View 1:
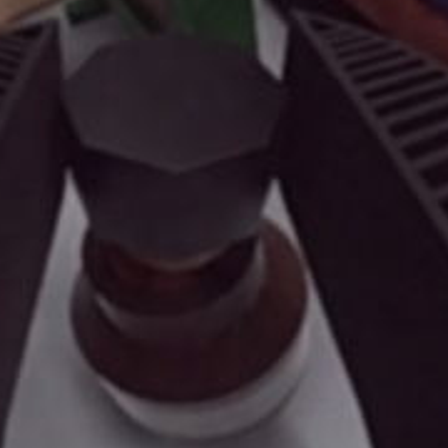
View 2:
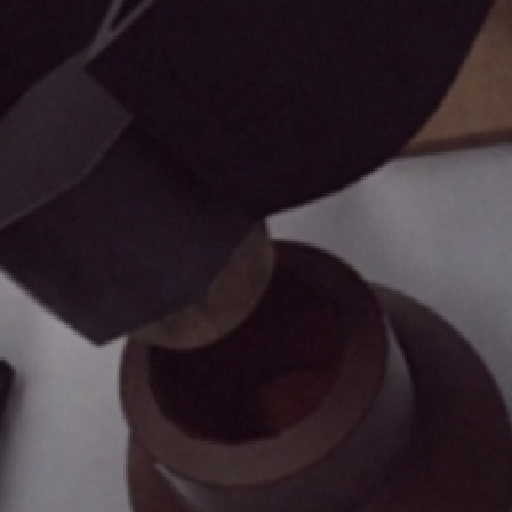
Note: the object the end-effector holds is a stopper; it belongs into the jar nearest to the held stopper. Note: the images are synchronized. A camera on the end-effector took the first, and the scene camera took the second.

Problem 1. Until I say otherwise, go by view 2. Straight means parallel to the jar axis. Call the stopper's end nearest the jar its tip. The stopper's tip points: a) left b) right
b
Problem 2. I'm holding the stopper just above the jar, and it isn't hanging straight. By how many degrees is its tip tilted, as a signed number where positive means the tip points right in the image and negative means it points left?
9°
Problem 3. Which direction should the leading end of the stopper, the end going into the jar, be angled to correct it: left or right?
left
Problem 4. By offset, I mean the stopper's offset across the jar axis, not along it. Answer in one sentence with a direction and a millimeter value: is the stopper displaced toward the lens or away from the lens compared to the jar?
It is displaced 4.4 mm away from the lens.
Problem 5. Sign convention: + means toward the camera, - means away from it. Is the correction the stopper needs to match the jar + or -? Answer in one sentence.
The correction is +.
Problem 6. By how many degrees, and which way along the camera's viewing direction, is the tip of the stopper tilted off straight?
6° toward the camera
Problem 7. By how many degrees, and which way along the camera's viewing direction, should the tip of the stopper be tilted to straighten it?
6° away from the camera
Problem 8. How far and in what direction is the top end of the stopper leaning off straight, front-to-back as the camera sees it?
6° away from the camera
